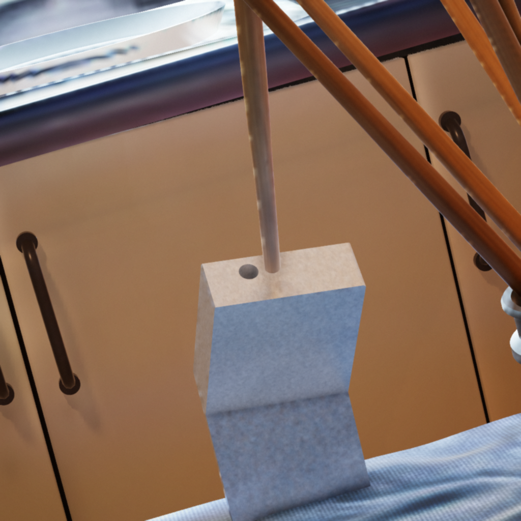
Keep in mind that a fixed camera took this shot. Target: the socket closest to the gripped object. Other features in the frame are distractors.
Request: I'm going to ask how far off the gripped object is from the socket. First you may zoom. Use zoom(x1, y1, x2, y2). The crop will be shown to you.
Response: zoom(230, 200, 340, 310)
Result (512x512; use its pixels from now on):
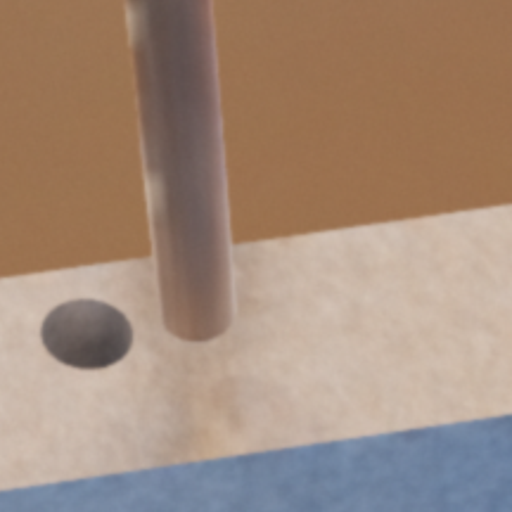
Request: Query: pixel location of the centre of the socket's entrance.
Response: (87, 334)
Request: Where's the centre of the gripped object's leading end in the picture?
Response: (198, 320)
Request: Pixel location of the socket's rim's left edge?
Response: (40, 329)
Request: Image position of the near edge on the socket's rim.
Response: (83, 369)
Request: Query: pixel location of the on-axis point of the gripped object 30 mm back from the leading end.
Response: (176, 83)
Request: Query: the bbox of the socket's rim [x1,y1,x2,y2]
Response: [40, 298, 133, 369]
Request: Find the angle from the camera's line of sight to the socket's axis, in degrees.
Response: 41°
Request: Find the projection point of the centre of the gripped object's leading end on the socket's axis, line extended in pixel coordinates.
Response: (91, 295)
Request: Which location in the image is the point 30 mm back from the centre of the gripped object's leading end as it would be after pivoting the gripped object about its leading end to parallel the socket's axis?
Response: (230, 48)
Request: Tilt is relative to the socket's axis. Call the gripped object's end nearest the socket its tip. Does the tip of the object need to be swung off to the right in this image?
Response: No.
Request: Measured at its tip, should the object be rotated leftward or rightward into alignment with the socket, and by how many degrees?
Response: Leftward, 7°
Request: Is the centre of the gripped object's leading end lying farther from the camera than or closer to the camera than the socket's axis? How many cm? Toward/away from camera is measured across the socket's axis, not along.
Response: Closer, 0.1 cm
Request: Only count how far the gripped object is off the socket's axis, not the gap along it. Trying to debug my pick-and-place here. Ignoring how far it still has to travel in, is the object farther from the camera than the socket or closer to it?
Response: Closer
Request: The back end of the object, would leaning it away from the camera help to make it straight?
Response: Yes
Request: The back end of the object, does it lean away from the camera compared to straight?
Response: No
